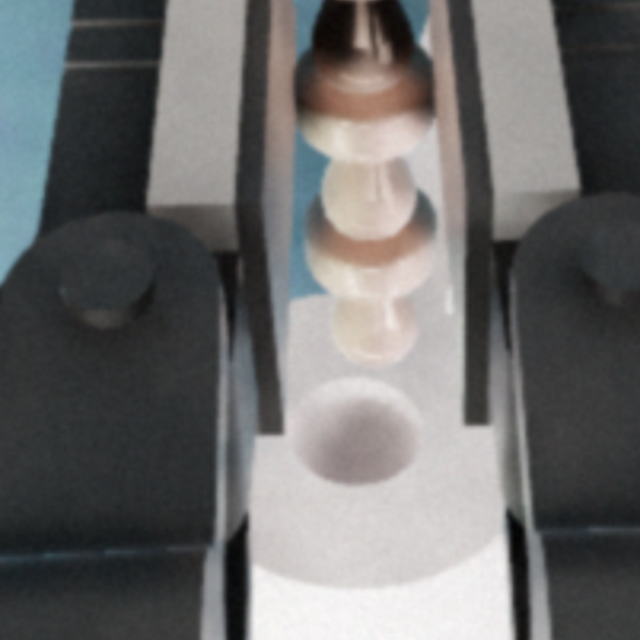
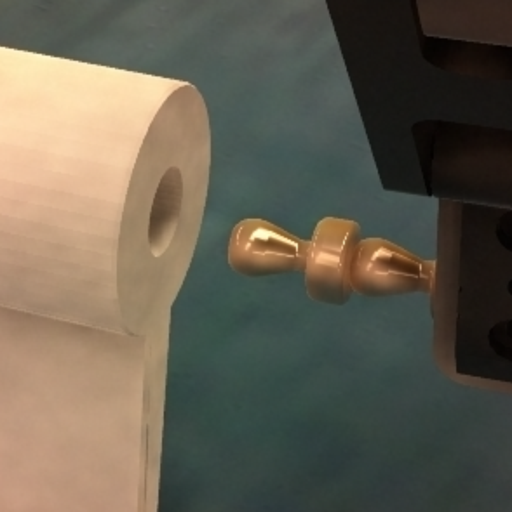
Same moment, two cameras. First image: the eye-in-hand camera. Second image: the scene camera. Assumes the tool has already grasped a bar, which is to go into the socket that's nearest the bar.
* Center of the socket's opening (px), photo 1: (356,430)
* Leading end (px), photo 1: (375,342)
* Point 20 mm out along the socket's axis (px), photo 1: (361,281)
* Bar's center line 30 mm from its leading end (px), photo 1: (364,90)
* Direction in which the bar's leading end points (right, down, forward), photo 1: [0.00, 0.70, 0.71]
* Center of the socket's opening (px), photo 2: (165,211)
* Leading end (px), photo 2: (232,244)
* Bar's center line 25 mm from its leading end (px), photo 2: (421,276)
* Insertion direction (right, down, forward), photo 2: [-0.93, -0.21, 0.29]
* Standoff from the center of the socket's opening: 9.8 mm
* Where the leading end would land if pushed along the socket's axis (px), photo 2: (162,229)
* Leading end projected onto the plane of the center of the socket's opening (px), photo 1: (372,413)

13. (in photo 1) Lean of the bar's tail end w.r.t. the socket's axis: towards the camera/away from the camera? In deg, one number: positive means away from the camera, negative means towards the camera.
-0.8

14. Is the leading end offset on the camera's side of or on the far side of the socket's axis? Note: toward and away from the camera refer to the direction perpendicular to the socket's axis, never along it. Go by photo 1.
Far side

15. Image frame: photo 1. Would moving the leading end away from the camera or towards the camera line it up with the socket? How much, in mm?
Towards, 2.0 mm

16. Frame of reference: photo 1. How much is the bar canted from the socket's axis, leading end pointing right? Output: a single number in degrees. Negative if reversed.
+3.1

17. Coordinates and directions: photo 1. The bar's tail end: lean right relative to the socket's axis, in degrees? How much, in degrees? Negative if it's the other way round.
-3.1
